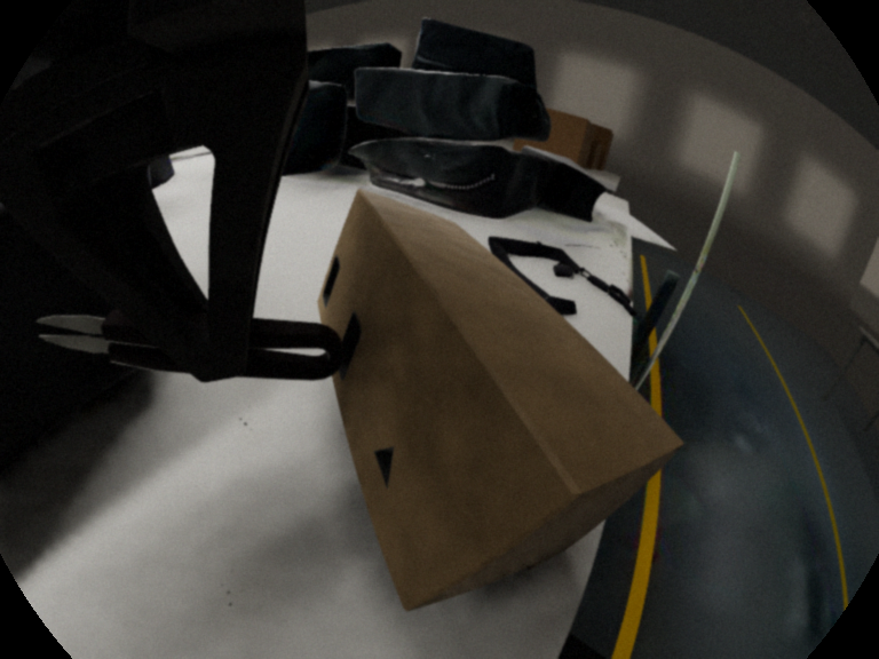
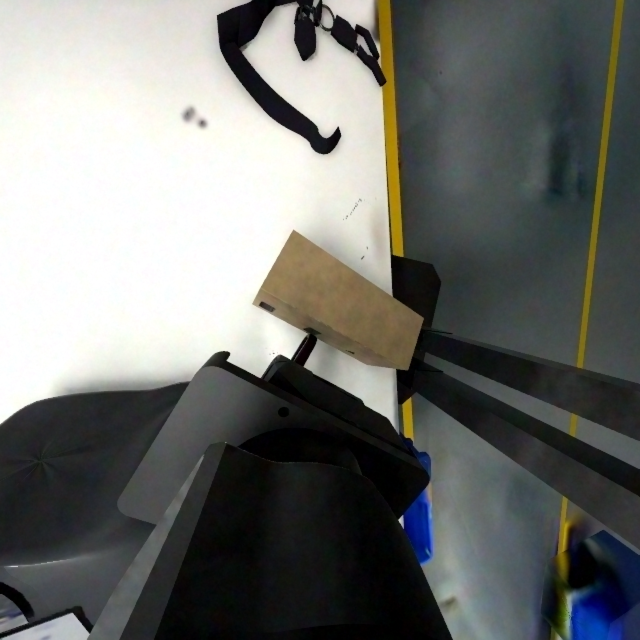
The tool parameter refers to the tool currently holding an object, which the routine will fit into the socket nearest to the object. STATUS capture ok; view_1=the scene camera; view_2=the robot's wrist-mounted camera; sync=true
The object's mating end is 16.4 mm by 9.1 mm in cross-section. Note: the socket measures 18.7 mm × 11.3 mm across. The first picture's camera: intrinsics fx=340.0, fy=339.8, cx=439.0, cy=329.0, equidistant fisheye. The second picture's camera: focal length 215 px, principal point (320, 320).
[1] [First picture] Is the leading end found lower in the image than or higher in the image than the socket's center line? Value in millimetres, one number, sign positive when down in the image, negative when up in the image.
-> 2
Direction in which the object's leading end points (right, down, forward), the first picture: [0.90, 0.07, 0.43]

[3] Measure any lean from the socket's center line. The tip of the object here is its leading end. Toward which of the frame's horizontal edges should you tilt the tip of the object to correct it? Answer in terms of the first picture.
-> Toward the bottom edge

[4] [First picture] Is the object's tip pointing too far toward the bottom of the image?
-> No
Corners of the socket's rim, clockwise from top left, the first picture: (353, 310), (361, 333), (342, 381), (336, 357)

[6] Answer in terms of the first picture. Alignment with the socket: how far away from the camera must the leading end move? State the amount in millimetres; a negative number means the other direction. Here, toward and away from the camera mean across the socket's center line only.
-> 2

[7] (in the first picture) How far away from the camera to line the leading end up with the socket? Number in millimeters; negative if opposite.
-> 2
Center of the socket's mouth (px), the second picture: (311, 331)
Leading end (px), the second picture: (313, 334)

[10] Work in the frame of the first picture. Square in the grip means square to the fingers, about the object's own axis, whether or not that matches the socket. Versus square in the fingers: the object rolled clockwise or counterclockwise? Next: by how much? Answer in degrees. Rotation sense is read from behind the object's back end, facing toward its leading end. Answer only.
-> Clockwise, 1.5°
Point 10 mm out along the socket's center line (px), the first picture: (316, 342)
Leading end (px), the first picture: (342, 353)
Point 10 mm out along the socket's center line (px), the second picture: (306, 342)
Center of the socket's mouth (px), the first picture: (347, 346)

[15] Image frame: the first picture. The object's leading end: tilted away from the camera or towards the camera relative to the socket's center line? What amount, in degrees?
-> Towards, 8.1°

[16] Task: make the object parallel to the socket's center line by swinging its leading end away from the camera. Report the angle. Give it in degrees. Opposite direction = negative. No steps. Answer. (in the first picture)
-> 8.1
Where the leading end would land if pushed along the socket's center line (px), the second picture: (314, 332)
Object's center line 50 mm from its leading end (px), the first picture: (177, 342)
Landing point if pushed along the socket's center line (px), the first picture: (348, 354)
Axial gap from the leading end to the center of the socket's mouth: 2 mm
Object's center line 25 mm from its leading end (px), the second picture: (297, 361)
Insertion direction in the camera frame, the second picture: [0.40, -0.88, 0.27]
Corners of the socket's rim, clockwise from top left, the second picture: (302, 329), (309, 327), (322, 333), (313, 334)
